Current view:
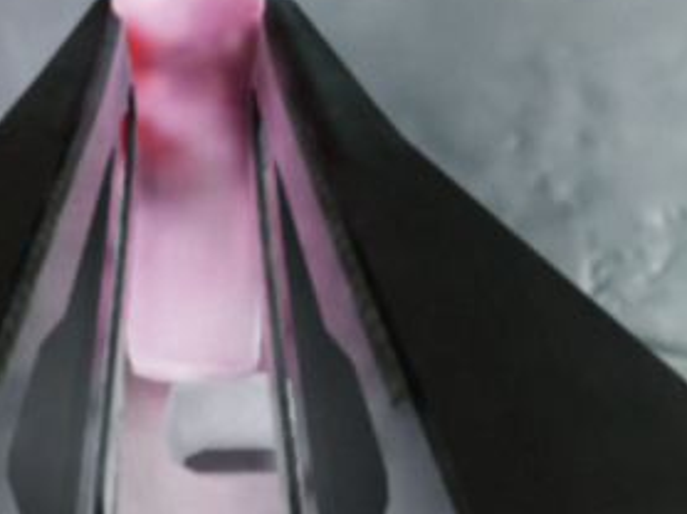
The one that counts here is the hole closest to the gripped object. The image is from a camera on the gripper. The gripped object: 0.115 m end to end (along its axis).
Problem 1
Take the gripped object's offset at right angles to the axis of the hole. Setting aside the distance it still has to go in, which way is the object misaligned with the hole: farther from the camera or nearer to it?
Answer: Farther
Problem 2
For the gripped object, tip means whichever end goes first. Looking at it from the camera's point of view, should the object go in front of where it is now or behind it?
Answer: front
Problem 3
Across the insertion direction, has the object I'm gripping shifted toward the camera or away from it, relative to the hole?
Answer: It has shifted away from the camera.
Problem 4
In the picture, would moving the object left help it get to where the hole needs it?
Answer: No
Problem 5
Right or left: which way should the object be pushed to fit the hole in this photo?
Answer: It should be pushed to the right.
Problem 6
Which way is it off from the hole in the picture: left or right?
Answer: Left
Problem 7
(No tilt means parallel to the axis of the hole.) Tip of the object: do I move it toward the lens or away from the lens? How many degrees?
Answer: Away from the lens, 13.2°
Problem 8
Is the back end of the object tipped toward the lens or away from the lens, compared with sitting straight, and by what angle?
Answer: Away from the lens, 13.2°
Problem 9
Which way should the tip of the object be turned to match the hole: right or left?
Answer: Right
